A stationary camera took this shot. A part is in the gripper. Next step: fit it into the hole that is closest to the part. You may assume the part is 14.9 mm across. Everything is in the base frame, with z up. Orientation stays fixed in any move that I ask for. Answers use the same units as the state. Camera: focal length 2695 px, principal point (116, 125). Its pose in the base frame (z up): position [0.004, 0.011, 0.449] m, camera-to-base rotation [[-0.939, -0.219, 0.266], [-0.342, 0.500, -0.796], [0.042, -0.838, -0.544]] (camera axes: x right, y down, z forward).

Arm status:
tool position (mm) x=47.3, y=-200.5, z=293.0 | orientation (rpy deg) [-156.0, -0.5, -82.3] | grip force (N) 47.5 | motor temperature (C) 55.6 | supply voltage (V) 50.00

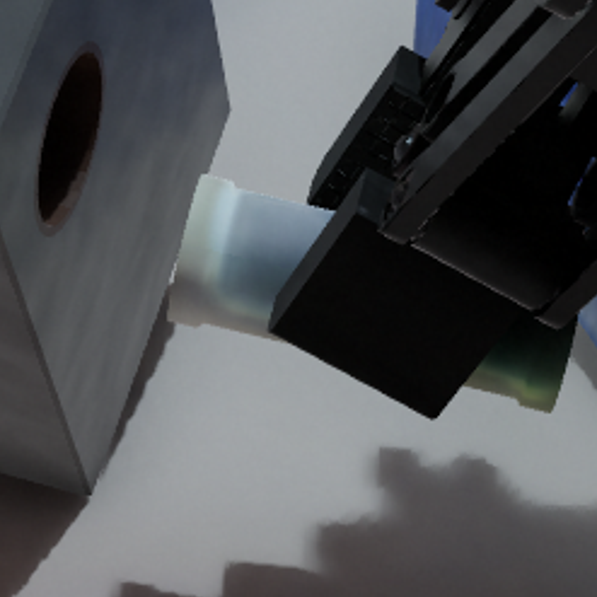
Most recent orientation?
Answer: [-156.0, -0.5, -82.3]

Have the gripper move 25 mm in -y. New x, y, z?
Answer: x=47.3, y=-225.5, z=293.0

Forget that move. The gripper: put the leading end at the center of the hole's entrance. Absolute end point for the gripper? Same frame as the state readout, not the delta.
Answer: x=59.0, y=-198.2, z=304.1
